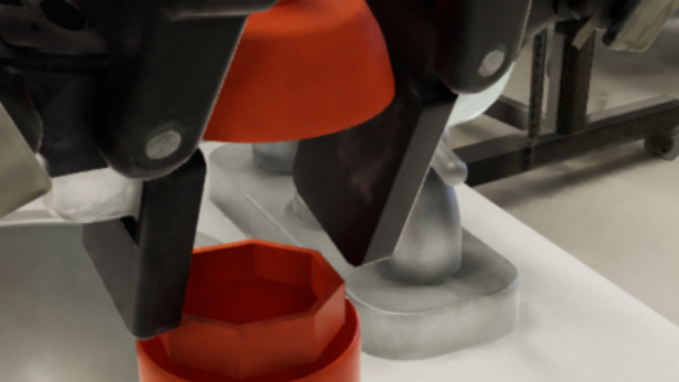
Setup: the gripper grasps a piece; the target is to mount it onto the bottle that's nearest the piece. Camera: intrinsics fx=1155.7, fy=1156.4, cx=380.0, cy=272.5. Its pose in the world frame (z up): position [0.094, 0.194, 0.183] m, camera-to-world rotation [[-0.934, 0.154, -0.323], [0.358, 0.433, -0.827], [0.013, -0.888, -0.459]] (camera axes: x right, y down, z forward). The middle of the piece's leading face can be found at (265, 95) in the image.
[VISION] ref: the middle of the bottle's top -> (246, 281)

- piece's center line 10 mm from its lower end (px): (261, 23)
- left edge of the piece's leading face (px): (133, 100)
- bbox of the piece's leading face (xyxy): [134, 55, 394, 143]
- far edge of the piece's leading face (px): (262, 55)
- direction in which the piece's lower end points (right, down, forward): [0.01, 0.88, 0.48]
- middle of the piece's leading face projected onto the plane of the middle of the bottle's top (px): (272, 292)
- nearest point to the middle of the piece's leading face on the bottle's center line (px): (237, 86)
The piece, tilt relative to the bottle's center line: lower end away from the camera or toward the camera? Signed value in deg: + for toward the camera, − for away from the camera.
-1
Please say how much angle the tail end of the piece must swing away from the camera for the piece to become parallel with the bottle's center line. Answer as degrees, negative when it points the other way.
1
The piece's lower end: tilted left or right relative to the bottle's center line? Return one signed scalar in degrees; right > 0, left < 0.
1
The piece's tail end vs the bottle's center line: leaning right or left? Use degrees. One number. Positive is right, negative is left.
-1
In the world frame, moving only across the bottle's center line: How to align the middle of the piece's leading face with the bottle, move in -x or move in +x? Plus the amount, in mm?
+x, 2.7 mm
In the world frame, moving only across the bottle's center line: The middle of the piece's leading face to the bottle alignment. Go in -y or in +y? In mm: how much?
-y, 4.7 mm
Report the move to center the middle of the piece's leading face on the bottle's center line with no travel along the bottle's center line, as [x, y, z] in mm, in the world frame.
[2.7, -4.7, 0.0]
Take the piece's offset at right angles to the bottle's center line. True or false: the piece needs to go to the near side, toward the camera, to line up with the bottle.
False
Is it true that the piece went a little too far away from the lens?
No
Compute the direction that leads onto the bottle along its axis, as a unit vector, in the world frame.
[0.00, 0.00, -1.00]
